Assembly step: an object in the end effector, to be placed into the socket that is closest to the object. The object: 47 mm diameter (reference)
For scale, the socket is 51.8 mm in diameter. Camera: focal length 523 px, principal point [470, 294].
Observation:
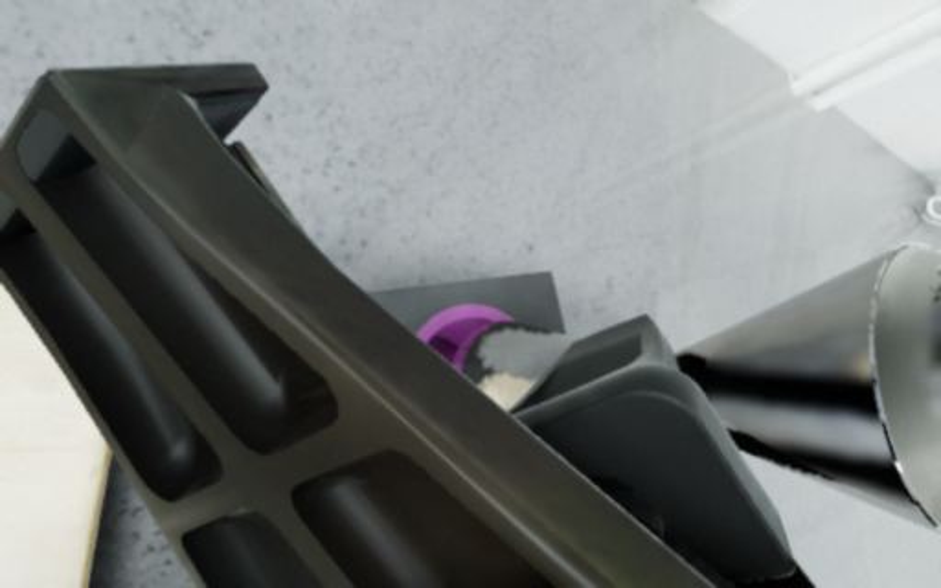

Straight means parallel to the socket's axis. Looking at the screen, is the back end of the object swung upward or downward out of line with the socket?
downward

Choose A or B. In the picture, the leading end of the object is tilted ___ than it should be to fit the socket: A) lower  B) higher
B

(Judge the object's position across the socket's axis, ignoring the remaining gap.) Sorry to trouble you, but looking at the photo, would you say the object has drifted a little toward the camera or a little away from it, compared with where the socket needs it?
away

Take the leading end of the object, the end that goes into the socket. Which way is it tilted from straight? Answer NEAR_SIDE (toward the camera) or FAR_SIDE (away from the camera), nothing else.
FAR_SIDE

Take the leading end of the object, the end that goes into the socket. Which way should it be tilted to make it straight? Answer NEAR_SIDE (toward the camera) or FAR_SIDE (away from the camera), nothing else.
NEAR_SIDE

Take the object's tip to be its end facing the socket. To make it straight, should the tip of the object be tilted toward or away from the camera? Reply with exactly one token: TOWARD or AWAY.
TOWARD
